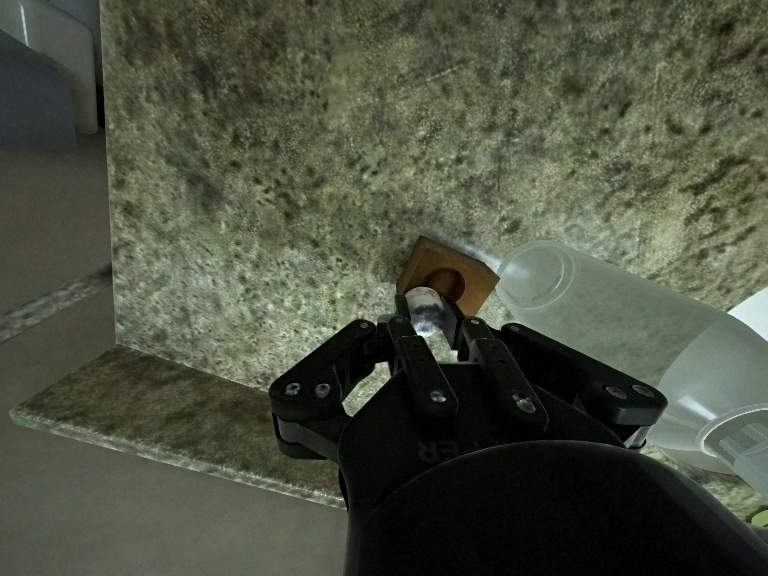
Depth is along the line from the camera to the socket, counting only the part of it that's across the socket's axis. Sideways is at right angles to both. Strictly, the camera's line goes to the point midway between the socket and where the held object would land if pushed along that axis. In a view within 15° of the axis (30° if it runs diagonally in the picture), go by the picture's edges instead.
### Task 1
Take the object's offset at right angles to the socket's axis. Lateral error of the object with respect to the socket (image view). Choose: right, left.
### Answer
Left
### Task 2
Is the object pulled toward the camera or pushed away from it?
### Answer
pushed
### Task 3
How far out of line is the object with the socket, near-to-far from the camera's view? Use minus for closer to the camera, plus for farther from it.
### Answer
+5.2 mm
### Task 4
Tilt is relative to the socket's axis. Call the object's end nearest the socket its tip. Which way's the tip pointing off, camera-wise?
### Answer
Toward the camera.
